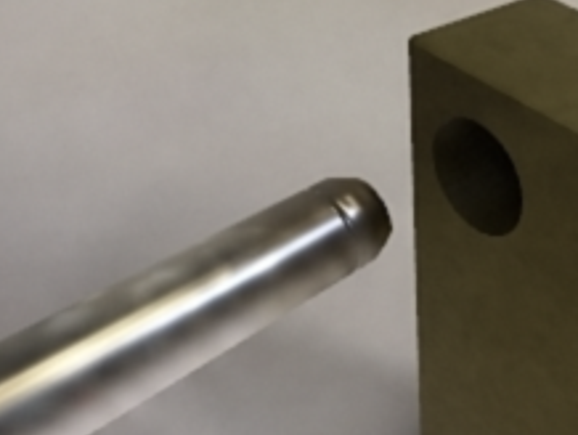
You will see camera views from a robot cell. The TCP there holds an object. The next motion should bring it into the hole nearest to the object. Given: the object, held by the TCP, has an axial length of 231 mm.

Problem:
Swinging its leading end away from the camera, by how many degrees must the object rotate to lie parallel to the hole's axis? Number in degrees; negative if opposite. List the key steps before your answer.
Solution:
If it were straight, the object would be seen about 62° from end-on
It's seen about 63° from end-on
Its tail end leans 63 - 62 = 1° farther from the camera, so its leading end points closer to the camera
Answer: 1

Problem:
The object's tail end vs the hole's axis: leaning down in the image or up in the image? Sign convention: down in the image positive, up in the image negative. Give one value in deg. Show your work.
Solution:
Leading end at (377, 206)
30 mm back along its center line: (112, 337)
If it were straight, that would be at (116, 342)
The difference has a component of 6.5 px up in the image
At about 11.17 px/mm, that's 6.5 / 11.17 = 0.6 mm
Its tail end leans asin(0.6 / 30) = 1° that way, so its leading end points down in the image
Answer: -1

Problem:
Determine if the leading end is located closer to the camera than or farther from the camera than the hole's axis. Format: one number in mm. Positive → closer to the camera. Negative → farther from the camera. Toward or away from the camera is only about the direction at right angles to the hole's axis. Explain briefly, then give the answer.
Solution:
Leading end at (377, 206), hole at (475, 178)
Gap along the axis ≈ 10.4 mm
Pushed straight in, it lands at (441, 172)
Its miss has a component of 27.3 px farther from the camera
Scale that way ≈ 4.55 px/mm
Offset = 27.3 / 4.55 = 6.0 mm
Answer: -6.0
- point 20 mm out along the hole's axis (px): (340, 253)
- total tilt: 1°
